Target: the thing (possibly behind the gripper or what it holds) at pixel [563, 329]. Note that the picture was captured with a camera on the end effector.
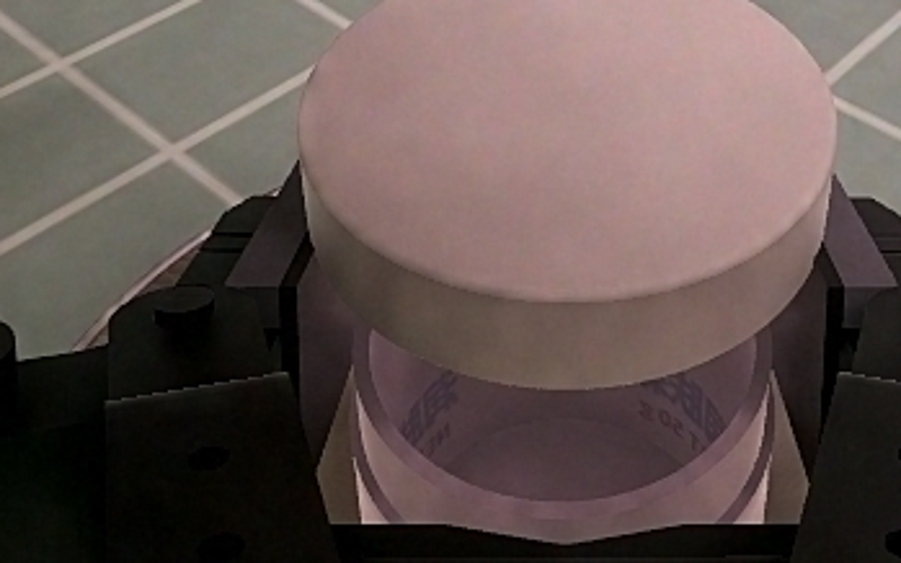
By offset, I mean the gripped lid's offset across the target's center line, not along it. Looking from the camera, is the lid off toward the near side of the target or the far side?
Far side

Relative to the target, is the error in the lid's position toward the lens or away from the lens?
Away from the lens

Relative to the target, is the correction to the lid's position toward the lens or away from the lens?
Toward the lens
